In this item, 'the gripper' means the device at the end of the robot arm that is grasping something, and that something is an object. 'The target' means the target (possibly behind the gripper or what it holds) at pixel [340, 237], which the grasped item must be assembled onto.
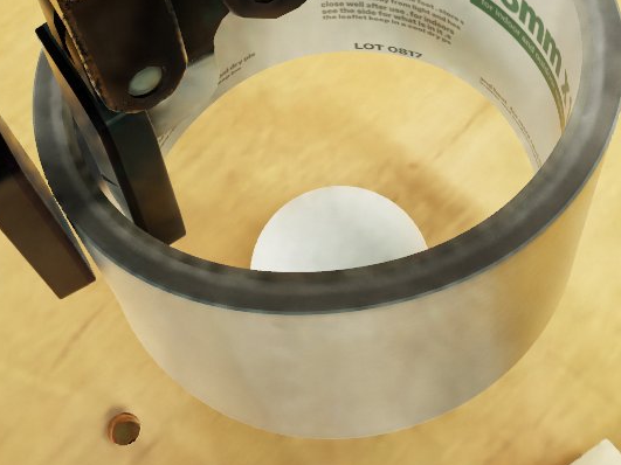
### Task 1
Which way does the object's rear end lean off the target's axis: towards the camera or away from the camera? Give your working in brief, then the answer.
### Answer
Leading end at [340, 209]
30 mm back along its center line: [332, 117]
If it were straight, that would be at [340, 126]
The difference has a component of 9.5 px away from the camera
At about 5.02 px/mm, that's 9.5 / 5.02 = 1.9 mm
Its rear end leans asin(1.9 / 30) = 4° that way, so its leading end points towards the camera
Answer: away
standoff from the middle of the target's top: 11.3 mm
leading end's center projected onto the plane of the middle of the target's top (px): [340, 235]
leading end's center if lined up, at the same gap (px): [340, 211]
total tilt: 4°
